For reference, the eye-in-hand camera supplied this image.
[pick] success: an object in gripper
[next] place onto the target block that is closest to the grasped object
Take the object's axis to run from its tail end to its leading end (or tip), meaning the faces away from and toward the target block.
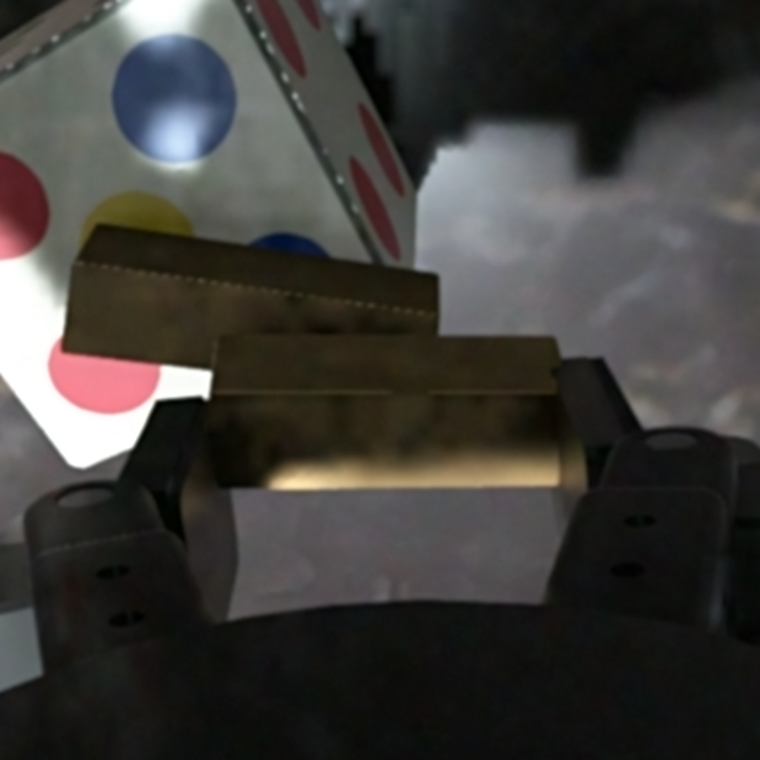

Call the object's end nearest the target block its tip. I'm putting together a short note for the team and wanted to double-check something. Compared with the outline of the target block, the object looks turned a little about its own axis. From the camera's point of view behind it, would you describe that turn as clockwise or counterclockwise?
Counterclockwise
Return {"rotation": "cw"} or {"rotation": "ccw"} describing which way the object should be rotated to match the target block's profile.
{"rotation": "cw"}
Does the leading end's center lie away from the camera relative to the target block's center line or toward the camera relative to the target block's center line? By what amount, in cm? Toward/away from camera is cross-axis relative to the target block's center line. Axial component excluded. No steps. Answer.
0.04 cm away
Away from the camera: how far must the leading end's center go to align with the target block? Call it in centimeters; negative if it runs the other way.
-0.04
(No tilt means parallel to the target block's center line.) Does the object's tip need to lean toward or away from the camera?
It needs to lean away from the camera.
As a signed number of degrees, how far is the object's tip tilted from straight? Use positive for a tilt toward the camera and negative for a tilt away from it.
+3°
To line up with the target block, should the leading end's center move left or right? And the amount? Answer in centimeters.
1.72 cm left
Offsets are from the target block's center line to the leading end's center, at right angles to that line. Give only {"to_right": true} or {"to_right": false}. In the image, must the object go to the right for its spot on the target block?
{"to_right": false}
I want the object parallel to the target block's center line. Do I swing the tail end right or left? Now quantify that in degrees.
4° left
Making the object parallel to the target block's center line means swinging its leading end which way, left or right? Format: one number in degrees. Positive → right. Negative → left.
4
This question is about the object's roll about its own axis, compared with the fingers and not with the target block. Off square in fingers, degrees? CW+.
+6°
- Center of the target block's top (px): (250,332)
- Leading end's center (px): (384,380)
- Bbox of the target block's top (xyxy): [60, 264, 438, 398]
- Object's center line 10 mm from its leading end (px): (386,421)
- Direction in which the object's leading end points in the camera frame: [-0.09, -0.52, 0.85]
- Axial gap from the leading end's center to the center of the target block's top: 0.64 cm
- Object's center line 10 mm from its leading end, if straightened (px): (381,417)
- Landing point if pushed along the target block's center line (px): (385,359)
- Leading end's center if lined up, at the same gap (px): (244,353)
